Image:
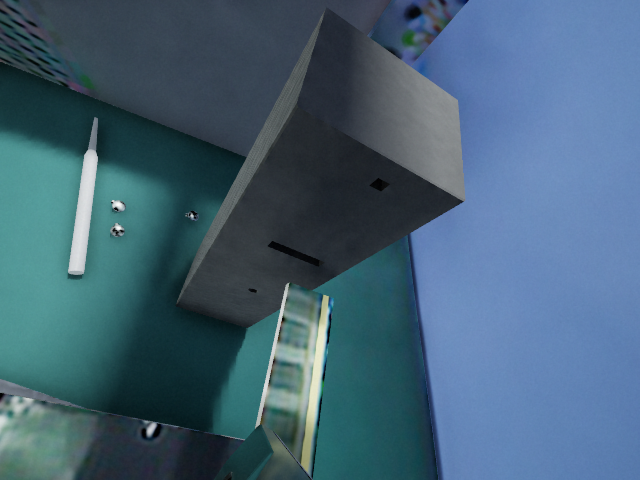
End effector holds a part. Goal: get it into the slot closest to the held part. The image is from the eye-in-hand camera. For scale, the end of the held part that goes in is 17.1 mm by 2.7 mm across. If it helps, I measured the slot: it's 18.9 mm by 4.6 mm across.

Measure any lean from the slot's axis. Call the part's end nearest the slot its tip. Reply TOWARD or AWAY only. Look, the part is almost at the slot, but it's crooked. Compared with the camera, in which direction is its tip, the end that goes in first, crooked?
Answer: AWAY

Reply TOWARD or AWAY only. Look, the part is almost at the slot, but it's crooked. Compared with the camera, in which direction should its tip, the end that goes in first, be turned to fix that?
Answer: TOWARD

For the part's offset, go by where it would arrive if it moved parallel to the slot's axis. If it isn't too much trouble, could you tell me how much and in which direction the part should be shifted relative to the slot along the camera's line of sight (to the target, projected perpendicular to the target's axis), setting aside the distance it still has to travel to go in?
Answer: 8.2 mm toward the camera

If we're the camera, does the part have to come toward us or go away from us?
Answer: toward us

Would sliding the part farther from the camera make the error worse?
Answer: Yes

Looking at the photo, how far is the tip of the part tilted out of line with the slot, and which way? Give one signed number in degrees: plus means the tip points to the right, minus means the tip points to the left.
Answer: -1.5°

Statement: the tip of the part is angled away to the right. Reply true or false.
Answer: false

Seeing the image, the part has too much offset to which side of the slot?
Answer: The right

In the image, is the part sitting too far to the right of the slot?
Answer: Yes

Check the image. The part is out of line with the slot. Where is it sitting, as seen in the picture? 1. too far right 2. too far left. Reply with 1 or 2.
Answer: 1
